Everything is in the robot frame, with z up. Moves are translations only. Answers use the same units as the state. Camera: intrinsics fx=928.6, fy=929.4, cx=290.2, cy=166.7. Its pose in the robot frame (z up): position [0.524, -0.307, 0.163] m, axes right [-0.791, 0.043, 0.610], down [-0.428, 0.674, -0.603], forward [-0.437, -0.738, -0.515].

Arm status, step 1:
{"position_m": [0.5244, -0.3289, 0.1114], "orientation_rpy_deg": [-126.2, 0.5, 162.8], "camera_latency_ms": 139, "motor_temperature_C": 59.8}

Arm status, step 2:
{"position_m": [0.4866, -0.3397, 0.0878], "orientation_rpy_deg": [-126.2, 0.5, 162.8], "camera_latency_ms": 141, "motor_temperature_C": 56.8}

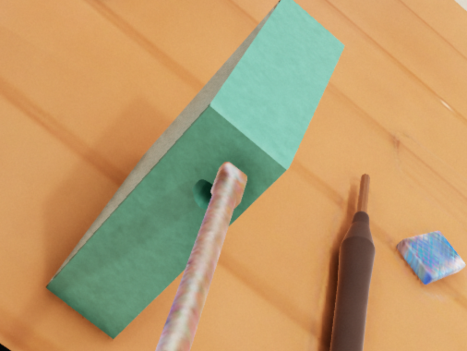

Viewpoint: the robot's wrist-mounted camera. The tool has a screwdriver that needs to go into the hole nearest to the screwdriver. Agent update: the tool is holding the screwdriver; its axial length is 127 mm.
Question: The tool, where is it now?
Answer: [0.4866, -0.3397, 0.0878]
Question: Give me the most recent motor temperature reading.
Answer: 56.8 C
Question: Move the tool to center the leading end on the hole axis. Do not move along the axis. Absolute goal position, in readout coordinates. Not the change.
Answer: [0.4862, -0.3396, 0.0775]
